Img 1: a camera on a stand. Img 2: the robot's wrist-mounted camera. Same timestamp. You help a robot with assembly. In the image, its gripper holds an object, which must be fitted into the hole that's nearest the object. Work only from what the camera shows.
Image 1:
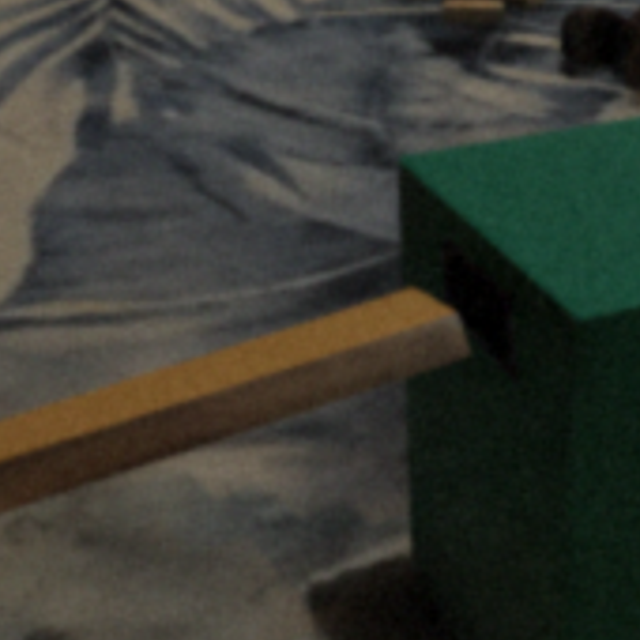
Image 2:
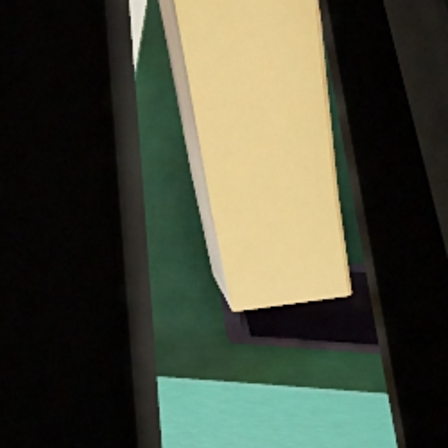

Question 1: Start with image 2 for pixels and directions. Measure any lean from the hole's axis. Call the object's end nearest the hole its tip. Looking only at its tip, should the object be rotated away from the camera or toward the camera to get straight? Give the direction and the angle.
Away from the camera, 6°

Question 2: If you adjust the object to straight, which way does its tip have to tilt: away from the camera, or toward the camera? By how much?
Away from the camera, 6 degrees

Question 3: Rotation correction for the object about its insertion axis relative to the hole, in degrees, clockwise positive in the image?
+12

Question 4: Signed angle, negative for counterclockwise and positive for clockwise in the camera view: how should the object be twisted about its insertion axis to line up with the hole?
12°

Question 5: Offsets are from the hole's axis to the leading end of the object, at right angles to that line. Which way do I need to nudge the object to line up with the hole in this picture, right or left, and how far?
Right, 1.8 mm

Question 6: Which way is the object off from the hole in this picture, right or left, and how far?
Left, 1.8 mm
